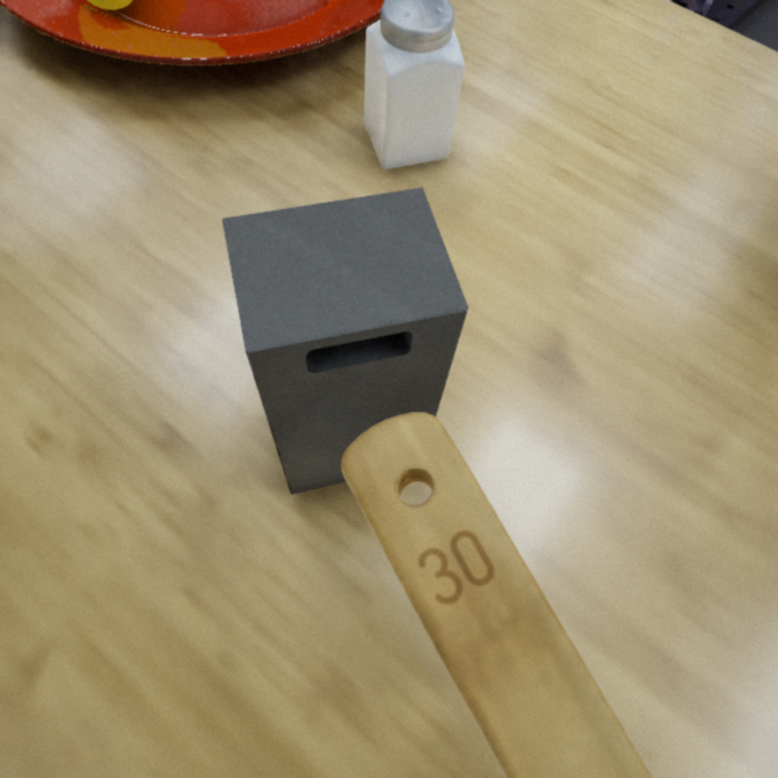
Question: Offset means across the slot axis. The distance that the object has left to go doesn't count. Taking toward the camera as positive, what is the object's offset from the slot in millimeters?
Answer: -4.0 mm
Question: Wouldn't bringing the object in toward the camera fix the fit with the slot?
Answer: Yes
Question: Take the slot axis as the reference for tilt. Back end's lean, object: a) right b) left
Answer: a
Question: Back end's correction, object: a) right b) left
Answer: b
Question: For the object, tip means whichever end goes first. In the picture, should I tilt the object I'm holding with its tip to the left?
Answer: No
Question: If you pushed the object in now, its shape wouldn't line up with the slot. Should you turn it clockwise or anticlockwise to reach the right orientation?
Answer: Turn it clockwise.
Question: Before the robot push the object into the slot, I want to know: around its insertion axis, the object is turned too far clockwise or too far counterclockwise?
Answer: Too far counterclockwise
